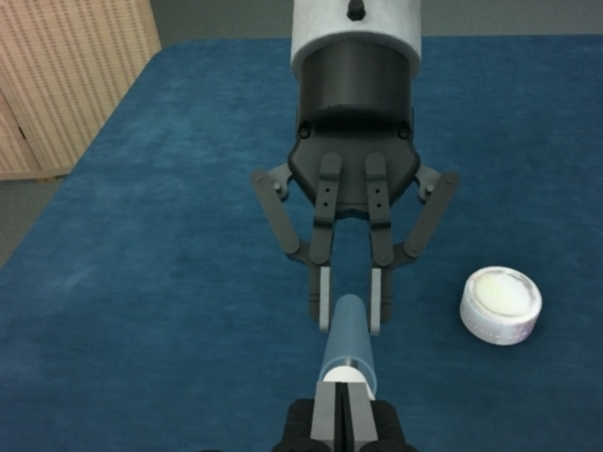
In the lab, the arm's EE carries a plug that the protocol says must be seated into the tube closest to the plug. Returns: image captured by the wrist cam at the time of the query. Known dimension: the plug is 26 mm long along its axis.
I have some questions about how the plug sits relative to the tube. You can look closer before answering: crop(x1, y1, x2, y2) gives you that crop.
crop(290, 300, 410, 420)
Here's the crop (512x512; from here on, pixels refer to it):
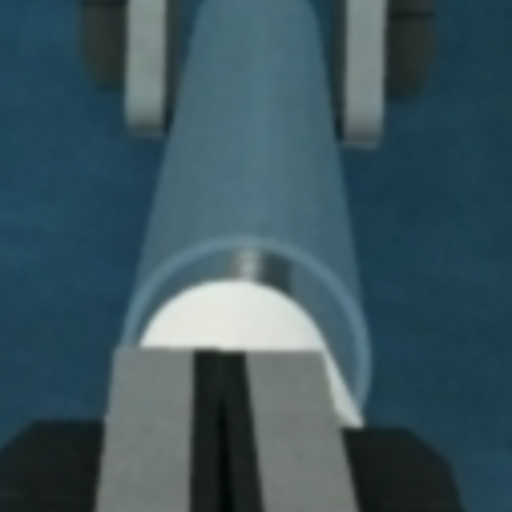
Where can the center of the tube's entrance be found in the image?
(245, 362)
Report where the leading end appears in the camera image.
(233, 373)
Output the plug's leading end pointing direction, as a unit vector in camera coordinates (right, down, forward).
[0.08, -0.07, 0.99]
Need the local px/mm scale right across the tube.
11.9
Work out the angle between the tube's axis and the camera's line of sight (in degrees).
16
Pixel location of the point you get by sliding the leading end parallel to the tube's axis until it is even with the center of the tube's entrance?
(234, 324)
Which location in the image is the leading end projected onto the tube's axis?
(244, 413)
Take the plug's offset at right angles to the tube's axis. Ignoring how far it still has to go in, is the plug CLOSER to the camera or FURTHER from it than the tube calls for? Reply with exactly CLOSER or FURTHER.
CLOSER
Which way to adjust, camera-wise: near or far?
Far.
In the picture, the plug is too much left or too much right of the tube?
Too much left
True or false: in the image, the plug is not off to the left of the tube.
False
